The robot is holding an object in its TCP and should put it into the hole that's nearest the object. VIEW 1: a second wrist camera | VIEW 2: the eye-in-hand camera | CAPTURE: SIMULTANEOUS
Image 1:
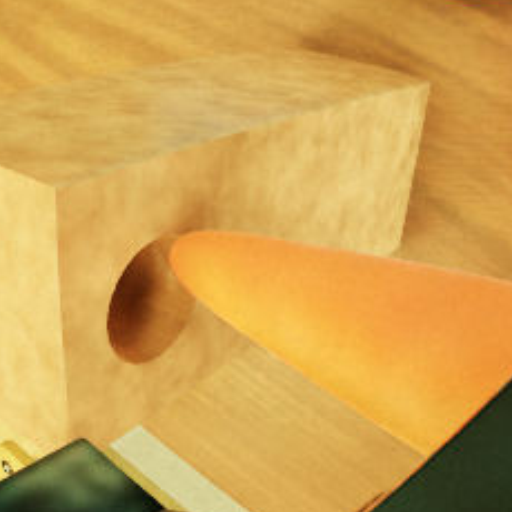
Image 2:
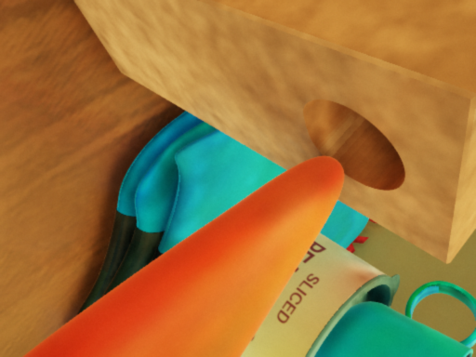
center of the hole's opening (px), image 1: x=156, y=301
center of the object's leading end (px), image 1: x=175, y=249
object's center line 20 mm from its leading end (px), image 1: x=300, y=301
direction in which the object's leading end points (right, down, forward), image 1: [-0.88, -0.36, 0.31]
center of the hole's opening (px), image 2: x=350, y=146
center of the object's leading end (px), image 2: x=337, y=162
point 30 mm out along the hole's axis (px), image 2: x=218, y=294
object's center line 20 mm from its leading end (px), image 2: x=255, y=244
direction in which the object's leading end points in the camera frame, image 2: [0.71, -0.67, 0.24]
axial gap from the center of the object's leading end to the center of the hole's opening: 0 mm
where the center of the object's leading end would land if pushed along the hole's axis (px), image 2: x=337, y=162
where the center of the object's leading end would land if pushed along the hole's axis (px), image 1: x=174, y=249

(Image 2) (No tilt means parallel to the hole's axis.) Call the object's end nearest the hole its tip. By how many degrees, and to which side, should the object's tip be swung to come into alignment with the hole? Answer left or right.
2.9 degrees, left

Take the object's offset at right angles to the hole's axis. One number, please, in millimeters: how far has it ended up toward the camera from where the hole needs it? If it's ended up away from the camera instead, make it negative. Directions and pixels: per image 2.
-7 mm

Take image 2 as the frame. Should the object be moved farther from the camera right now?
No
